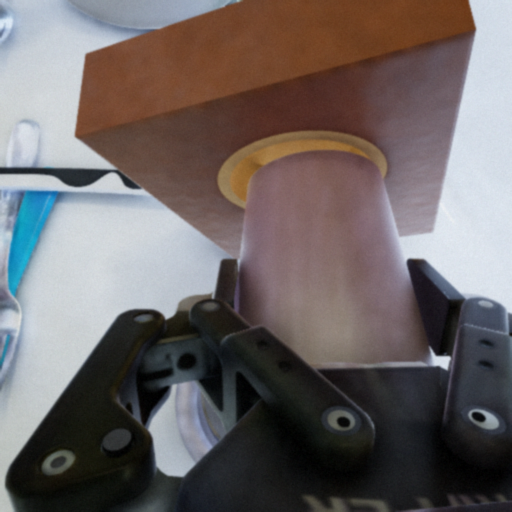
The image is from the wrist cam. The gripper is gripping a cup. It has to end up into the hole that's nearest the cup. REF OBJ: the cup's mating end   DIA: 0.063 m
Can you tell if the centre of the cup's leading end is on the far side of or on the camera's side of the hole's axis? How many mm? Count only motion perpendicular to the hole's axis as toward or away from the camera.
Camera's side, 4.1 mm
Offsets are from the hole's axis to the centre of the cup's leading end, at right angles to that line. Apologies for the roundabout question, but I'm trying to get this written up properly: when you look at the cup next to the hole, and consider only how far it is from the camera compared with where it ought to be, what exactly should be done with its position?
Move it farther from the camera
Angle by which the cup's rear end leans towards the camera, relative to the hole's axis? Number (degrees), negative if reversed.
-3
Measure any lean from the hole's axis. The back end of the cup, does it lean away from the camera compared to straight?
Yes
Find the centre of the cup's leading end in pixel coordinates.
x=312, y=181
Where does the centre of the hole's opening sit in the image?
x=300, y=181
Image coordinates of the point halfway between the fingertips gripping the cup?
x=318, y=273
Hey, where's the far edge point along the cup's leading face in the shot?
x=314, y=206
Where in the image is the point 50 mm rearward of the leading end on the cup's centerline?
x=321, y=295
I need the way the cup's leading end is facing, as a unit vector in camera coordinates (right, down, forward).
[-0.03, -0.96, 0.27]
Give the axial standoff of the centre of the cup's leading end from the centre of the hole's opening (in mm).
2.8 mm
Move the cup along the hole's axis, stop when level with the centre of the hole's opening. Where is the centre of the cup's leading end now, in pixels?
x=312, y=175
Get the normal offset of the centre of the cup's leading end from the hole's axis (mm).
6.7 mm
